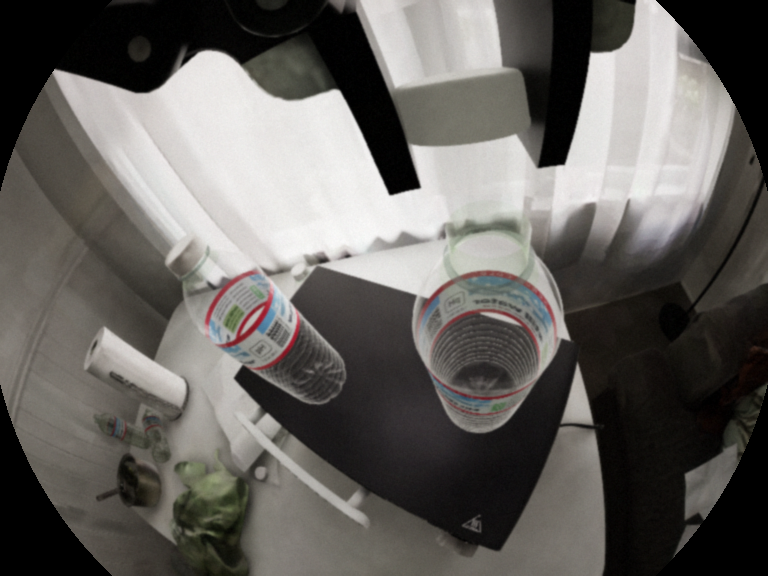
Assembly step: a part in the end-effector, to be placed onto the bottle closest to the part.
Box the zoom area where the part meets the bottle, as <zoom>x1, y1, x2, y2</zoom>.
<zoom>290, 30, 660, 400</zoom>
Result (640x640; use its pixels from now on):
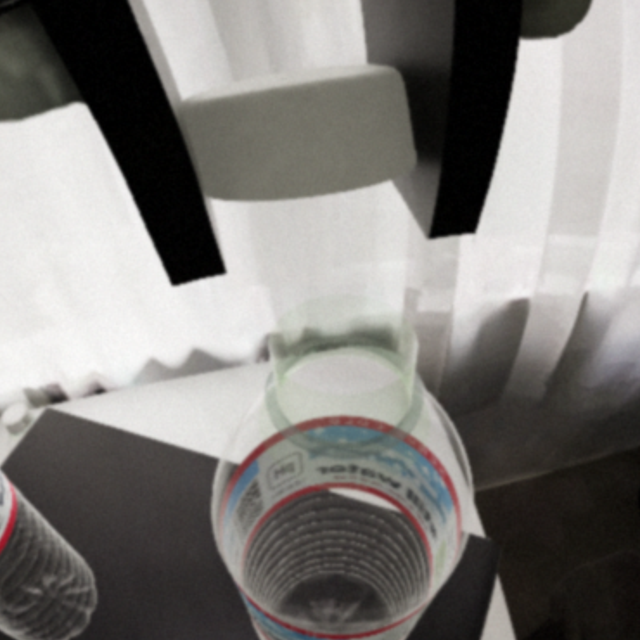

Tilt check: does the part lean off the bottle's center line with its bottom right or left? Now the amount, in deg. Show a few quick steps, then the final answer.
Bottom at [305, 163]
10 mm back along its center line: [286, 87]
If it were straight, that would be at [291, 87]
The difference has a component of 4.6 px left
At about 8.61 px/mm, that's 4.6 / 8.61 = 0.5 mm
Its tail end leans asin(0.5 / 10) = 3° that way, so its bottom points right
Answer: Right, 3 degrees

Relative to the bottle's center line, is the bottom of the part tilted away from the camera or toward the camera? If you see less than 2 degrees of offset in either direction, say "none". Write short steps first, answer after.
If it were straight, the part would be seen about 70° from end-on
It's seen about 76° from end-on
Its tail end leans 76 - 70 = 6° away from the camera, so its bottom points toward the camera
Answer: Toward

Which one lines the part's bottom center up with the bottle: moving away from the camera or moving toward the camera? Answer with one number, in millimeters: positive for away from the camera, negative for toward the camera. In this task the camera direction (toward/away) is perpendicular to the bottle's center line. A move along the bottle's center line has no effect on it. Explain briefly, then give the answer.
Bottom at [305, 163], bottle at [344, 387]
Gap along the axis ≈ 39.6 mm
Pushed straight on, it lands at [327, 384]
Its miss has a component of 2.4 px away from the camera
Scale that way ≈ 4.15 px/mm
Offset = 2.4 / 4.15 = 0.6 mm
Answer: -0.6
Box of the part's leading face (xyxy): [197, 139, 416, 201]
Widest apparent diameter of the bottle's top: 159 px
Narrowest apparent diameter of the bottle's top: 117 px
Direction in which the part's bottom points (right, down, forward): [0.31, 0.67, 0.68]
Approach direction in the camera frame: [0.28, 0.60, 0.75]
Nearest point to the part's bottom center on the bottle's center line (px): [329, 163]
